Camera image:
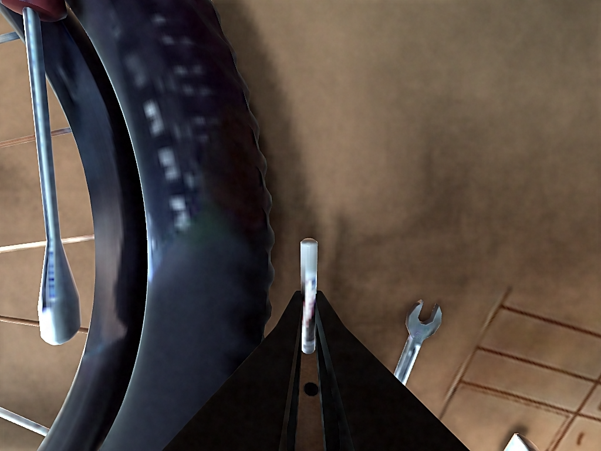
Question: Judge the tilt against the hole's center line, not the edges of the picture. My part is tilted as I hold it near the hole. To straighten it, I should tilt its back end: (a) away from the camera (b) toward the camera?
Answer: a
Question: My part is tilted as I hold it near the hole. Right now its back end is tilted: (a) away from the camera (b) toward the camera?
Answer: b
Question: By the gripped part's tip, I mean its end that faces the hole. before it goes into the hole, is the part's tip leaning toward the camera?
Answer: no
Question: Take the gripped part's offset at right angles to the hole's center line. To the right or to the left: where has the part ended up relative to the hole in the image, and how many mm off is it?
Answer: To the left, 3.3 mm
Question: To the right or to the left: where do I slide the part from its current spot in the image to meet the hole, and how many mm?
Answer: To the right, 3.3 mm
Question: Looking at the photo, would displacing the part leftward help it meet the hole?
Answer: No
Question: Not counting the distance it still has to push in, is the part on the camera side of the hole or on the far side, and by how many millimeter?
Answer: On the far side, 1.6 mm.
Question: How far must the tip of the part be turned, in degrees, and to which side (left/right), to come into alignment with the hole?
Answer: 3 degrees, left
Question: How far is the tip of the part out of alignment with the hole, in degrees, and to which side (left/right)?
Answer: 3 degrees, right
